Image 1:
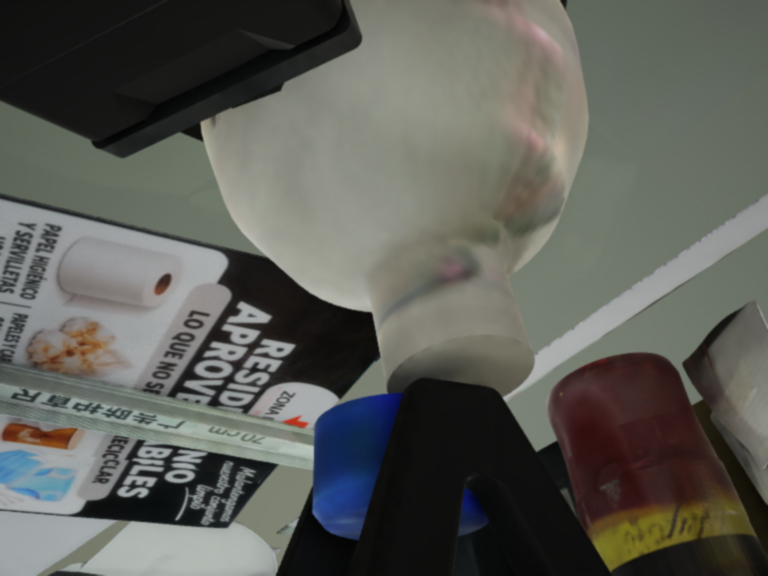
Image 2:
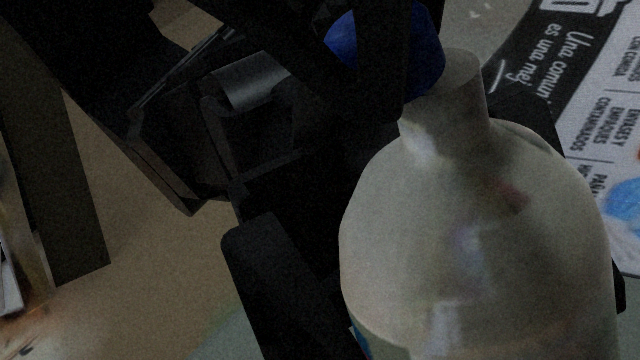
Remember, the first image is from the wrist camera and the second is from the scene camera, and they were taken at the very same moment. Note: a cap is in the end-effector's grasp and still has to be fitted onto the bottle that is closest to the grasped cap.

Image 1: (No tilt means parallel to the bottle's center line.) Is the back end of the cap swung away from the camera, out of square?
Yes
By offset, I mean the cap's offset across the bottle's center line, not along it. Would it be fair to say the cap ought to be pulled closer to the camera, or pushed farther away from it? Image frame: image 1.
pulled
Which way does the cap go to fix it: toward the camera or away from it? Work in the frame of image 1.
Toward the camera, 4 mm.
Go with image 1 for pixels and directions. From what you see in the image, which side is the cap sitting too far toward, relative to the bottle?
The left
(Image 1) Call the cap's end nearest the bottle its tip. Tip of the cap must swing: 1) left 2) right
1
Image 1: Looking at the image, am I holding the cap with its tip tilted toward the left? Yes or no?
No
